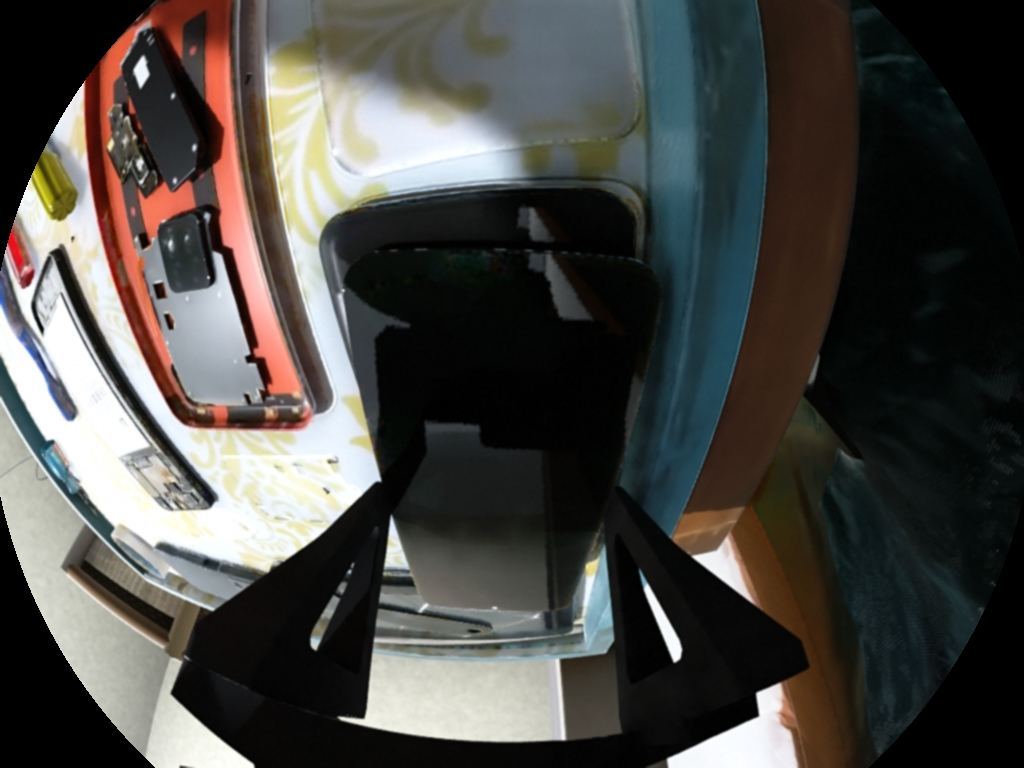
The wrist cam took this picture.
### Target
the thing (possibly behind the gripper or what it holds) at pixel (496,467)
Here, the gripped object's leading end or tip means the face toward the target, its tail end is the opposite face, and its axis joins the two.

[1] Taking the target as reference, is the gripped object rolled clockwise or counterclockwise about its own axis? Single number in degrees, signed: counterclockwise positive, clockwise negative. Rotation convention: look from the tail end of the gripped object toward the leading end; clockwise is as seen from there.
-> -5
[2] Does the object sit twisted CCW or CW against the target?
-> It sits twisted 5° CW.
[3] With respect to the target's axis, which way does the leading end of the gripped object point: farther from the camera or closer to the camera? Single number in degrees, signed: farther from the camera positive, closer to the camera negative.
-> 4
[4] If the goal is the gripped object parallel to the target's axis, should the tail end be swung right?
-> yes
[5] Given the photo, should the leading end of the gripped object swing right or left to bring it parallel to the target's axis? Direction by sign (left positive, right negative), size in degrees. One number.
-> 2
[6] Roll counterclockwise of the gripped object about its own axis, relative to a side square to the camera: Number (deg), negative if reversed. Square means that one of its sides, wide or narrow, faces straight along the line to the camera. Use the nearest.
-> 1
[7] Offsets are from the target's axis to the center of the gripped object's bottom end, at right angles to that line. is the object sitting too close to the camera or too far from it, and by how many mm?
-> too far from the camera, 11.7 mm
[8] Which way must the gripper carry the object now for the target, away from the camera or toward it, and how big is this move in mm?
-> Toward the camera, 11.7 mm.
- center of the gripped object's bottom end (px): (497, 509)
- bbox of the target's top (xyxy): [309, 189, 641, 575]
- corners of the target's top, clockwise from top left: (309, 218), (641, 189), (587, 569), (436, 575)
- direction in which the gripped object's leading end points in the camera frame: [0.01, -0.51, 0.86]
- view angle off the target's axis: 48°
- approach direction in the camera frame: [-0.02, -0.57, 0.82]
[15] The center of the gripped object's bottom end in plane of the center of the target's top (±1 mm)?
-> no
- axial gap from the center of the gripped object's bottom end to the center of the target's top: 8.6 mm
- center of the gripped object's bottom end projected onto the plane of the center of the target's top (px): (497, 489)
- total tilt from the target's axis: 4°
